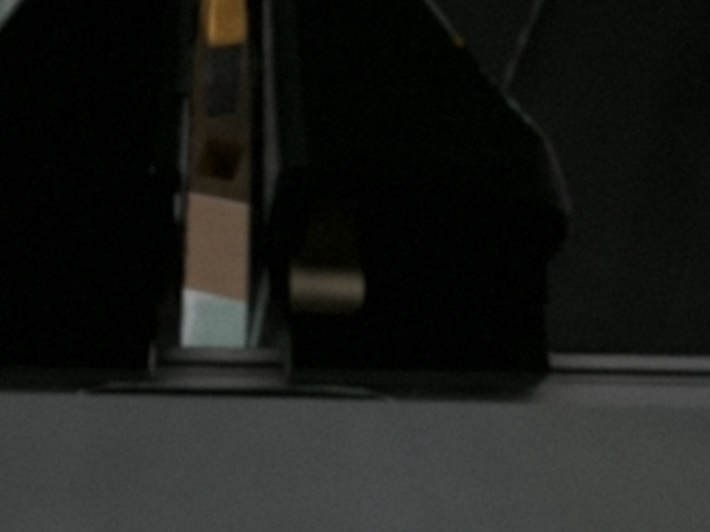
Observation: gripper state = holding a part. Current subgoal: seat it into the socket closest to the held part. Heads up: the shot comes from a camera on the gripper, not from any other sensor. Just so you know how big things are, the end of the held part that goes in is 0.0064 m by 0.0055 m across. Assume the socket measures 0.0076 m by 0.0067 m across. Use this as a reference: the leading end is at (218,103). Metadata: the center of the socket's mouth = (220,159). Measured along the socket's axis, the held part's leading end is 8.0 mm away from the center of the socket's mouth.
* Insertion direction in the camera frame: [0.08, 0.68, 0.73]
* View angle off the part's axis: 39 degrees
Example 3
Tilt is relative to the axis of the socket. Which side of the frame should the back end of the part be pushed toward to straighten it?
Left
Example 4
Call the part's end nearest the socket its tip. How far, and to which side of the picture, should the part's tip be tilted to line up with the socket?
7° to the right
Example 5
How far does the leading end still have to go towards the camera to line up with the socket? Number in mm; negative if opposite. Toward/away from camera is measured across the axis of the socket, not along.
5.1
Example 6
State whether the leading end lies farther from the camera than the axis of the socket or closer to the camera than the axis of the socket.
Farther
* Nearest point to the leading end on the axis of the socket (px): (215,129)
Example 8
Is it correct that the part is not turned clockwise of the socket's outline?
Yes
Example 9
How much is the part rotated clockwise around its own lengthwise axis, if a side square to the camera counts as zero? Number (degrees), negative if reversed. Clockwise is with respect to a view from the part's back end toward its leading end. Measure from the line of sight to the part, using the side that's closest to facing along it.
-15
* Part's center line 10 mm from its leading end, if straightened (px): (212,63)
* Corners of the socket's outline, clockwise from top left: (207,136), (246,143), (233,182), (193,174)
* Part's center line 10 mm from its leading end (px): (220,62)
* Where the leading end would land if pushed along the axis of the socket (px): (223,132)
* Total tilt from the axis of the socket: 7 degrees
